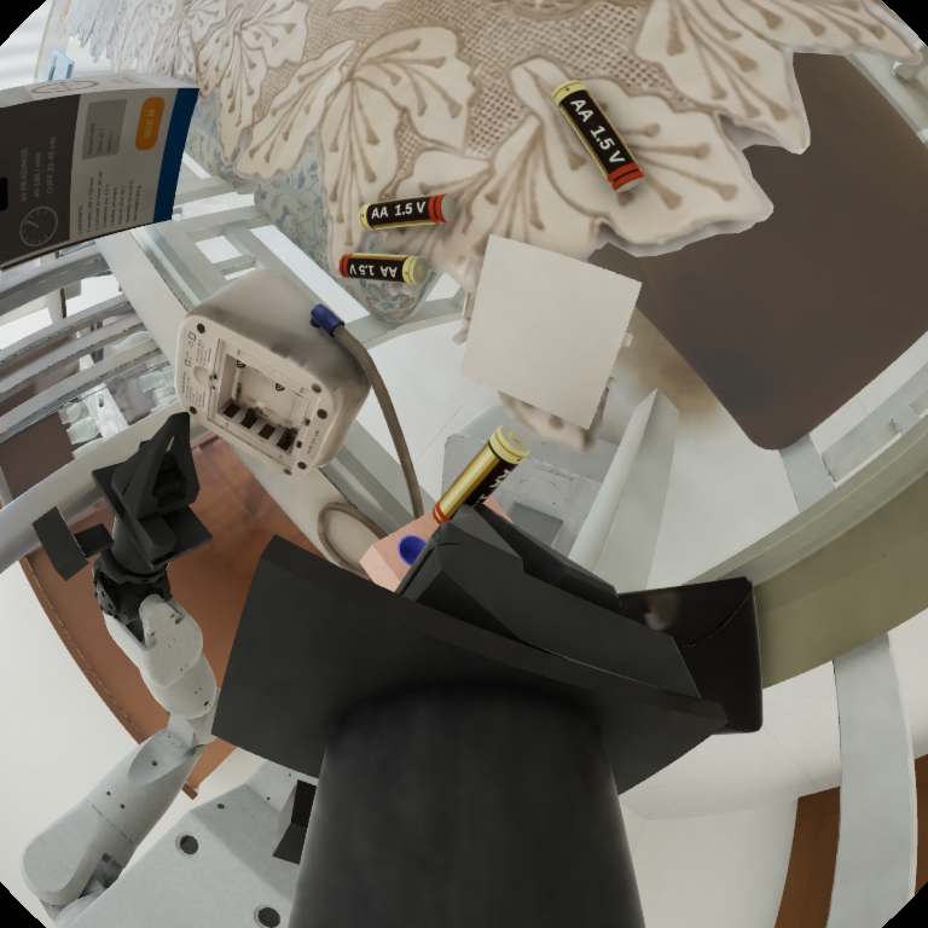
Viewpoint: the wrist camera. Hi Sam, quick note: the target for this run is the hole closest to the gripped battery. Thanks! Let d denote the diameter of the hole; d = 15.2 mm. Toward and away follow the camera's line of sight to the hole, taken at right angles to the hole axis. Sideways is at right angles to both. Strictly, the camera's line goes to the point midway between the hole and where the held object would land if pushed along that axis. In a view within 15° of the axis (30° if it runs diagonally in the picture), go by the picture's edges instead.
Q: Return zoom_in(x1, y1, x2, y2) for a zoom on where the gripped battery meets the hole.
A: zoom_in(320, 420, 530, 630)
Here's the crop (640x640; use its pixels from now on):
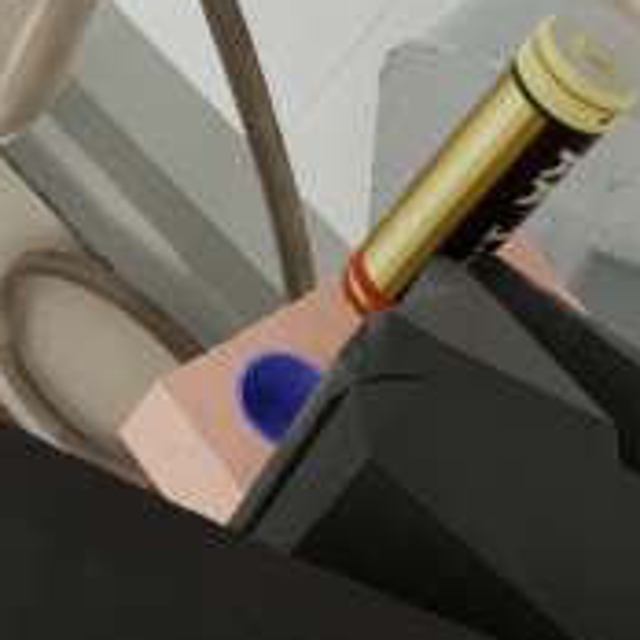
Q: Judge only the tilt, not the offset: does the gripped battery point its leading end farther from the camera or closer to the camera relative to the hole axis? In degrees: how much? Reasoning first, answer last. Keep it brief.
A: If it were straight, the gripped battery would be seen about 42° from end-on
It's seen about 50° from end-on
Its rear end leans 50 - 42 = 8° farther from the camera, so its leading end points closer to the camera
=> closer, 8°
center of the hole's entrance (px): (287, 399)
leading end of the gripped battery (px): (383, 298)
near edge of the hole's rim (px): (259, 429)
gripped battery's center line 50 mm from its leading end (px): (600, 47)
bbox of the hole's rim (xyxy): [241, 355, 332, 444]
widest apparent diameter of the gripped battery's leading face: 103 px
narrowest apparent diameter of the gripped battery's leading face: 67 px
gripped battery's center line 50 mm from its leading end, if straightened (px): (589, 74)
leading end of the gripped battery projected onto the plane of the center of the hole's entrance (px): (294, 393)
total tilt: 7°
